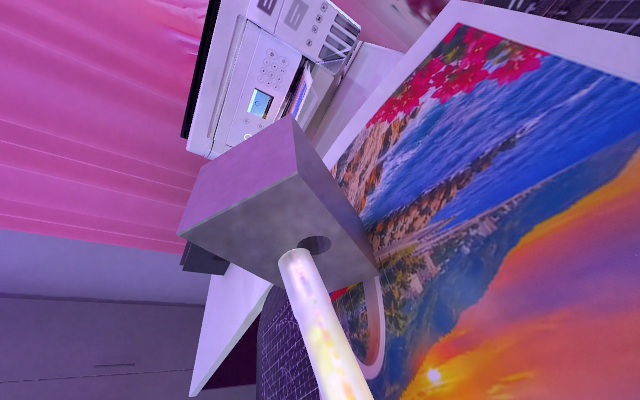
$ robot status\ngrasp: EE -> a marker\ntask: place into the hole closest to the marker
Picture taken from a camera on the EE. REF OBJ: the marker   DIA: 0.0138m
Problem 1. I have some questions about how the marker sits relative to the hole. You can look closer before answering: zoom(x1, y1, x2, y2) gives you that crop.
zoom(220, 210, 410, 400)
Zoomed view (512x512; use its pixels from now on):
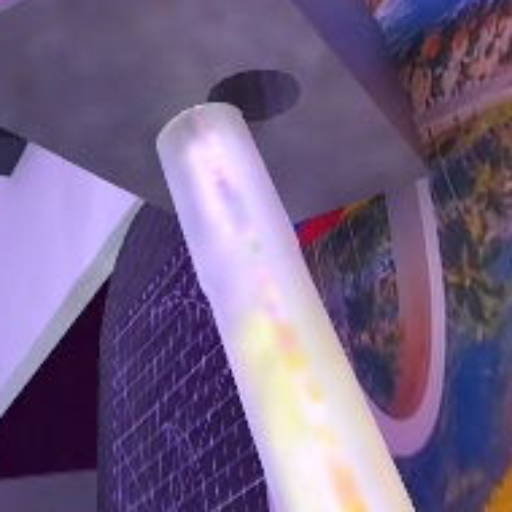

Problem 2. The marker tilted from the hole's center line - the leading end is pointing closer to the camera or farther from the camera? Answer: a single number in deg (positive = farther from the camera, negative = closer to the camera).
2

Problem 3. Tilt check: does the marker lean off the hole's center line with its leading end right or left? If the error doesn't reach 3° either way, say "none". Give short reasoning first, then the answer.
Leading end at (197, 125)
30 mm back along its center line: (273, 325)
If it were straight, that would be at (212, 347)
The difference has a component of 62.8 px right
At about 8.33 px/mm, that's 62.8 / 8.33 = 7.5 mm
Its rear end leans asin(7.5 / 30) = 14° that way, so its leading end points left
So: Left

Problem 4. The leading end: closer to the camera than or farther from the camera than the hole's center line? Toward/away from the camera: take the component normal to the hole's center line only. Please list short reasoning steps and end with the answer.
Leading end at (197, 125), hole at (254, 97)
Gap along the axis ≈ 2.1 mm
Pushed straight in, it lands at (196, 114)
Its miss has a component of 9.6 px farther from the camera
Scale that way ≈ 3.44 px/mm
Offset = 9.6 / 3.44 = 2.8 mm
So: Farther

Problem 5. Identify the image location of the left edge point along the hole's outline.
(206, 103)

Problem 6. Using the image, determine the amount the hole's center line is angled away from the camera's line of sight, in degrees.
58°

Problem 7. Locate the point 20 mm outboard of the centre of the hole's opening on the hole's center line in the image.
(272, 226)
